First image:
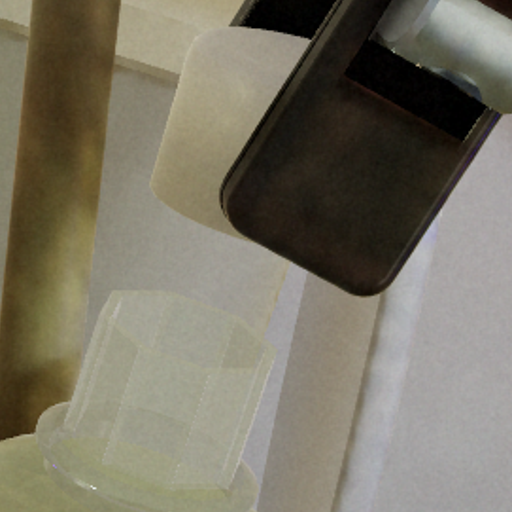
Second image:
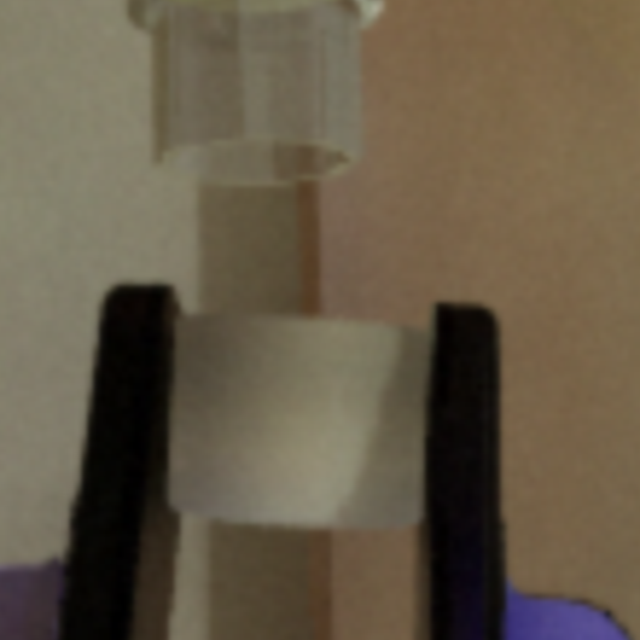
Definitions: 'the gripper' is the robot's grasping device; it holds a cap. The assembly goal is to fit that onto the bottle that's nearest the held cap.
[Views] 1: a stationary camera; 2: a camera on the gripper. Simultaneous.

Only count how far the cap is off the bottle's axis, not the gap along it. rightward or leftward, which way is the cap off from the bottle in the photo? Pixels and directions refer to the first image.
rightward
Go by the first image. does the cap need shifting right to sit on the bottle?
no
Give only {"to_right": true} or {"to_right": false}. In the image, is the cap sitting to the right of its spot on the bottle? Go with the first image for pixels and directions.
{"to_right": true}
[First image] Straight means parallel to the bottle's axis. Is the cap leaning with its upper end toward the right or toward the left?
Its upper end is leaning toward the left.
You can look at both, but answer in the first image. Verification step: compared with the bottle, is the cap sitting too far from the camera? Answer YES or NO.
NO
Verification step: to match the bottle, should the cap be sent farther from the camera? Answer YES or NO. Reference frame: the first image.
YES
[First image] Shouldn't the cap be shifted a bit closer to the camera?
No
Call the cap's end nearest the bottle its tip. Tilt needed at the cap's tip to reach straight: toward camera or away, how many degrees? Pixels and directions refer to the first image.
Away, 4.8°
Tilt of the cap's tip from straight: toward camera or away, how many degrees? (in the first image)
Toward, 4.8°
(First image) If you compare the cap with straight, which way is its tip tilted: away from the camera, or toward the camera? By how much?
Toward the camera, 4.8 degrees
